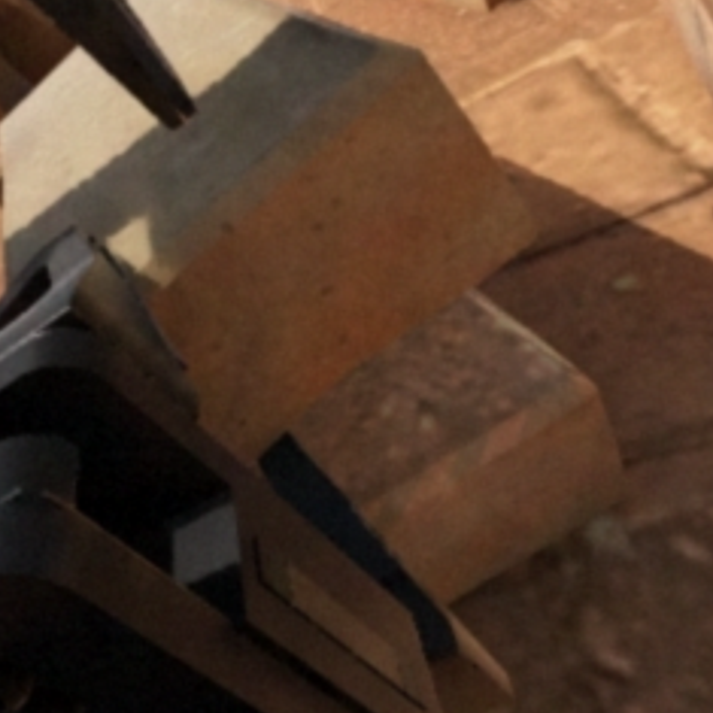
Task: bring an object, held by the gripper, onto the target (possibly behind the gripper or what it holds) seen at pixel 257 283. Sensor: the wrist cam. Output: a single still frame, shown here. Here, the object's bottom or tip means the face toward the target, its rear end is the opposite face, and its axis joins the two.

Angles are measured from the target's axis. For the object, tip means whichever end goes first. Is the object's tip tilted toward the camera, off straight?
Yes.

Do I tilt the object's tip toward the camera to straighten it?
No.

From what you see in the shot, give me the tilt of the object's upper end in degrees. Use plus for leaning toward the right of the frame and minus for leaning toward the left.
-9°

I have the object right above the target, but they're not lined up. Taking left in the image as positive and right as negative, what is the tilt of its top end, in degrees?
9°
